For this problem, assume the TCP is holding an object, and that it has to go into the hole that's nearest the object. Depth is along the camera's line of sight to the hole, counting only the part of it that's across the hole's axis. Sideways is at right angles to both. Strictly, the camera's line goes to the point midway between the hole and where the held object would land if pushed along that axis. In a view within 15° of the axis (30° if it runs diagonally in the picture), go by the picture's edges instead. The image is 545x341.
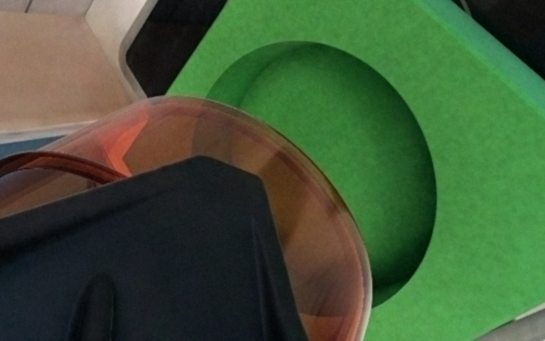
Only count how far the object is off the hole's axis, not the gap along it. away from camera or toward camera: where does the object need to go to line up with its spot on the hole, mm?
toward camera, 4 mm
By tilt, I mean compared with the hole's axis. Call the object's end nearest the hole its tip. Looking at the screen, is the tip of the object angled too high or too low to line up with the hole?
Too high
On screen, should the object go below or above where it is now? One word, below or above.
above
